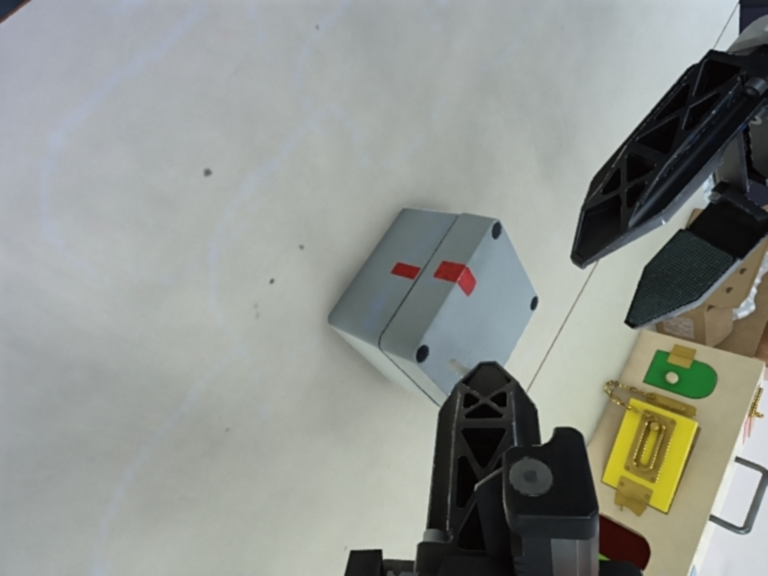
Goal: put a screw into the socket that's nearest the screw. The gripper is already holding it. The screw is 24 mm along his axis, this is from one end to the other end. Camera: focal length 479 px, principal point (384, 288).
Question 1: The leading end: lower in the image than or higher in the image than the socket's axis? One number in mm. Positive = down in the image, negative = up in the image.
-0.9

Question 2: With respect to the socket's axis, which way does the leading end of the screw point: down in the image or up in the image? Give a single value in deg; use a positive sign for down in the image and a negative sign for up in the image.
-8

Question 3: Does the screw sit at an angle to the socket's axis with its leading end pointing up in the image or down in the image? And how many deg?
up, 8°

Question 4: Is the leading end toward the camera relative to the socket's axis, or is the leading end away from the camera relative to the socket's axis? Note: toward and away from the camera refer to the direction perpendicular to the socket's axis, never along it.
toward

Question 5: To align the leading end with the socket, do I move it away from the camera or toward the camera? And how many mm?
away, 9.6 mm

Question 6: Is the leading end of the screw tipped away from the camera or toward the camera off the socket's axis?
away

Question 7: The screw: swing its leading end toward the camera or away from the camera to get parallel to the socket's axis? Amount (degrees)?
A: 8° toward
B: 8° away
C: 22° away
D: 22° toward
A

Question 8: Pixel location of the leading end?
(450, 362)

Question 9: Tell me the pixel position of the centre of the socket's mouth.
(422, 353)

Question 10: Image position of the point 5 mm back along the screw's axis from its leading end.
(459, 368)

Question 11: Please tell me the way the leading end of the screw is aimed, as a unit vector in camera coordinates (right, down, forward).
[-0.54, -0.31, 0.78]

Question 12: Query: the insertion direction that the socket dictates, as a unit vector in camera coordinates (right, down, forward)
[-0.70, -0.22, 0.68]

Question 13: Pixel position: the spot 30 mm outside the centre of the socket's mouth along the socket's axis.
(482, 379)

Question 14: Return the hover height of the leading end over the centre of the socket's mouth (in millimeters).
20.5 mm

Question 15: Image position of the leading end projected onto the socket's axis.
(462, 370)

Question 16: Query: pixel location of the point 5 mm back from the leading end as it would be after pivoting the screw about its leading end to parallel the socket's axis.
(461, 367)

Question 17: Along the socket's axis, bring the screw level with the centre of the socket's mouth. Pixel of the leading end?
(410, 346)
